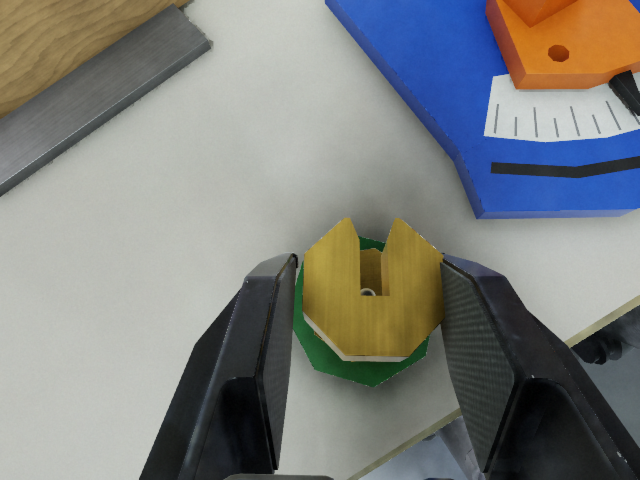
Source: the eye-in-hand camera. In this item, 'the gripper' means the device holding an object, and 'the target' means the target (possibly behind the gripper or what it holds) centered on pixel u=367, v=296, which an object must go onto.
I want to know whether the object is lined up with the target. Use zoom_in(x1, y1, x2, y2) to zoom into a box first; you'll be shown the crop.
zoom_in(240, 200, 430, 390)
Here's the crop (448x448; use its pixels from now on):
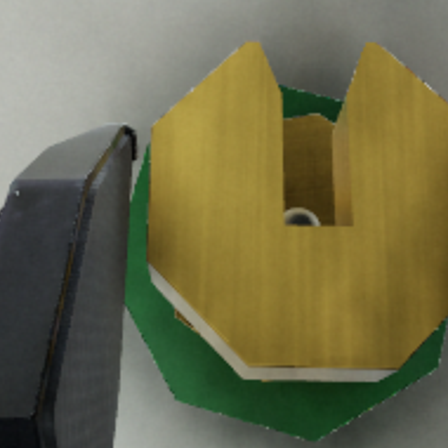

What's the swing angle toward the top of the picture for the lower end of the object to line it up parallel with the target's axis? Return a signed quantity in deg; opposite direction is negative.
7

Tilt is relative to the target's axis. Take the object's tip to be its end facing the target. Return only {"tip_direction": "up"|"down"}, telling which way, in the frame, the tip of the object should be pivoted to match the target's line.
{"tip_direction": "up"}

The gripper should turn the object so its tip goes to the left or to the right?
So the tip goes to the right.

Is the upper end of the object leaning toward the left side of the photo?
No

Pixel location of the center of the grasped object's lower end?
[305, 223]

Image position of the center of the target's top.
[300, 226]

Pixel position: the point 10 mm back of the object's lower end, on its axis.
[314, 200]

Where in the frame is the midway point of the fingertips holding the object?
[308, 127]

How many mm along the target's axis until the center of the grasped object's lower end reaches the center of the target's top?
Hard to tell when looking along the axis: probably 0 to 13 mm. A look from the side would settle it.

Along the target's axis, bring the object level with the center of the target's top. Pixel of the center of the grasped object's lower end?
[303, 227]
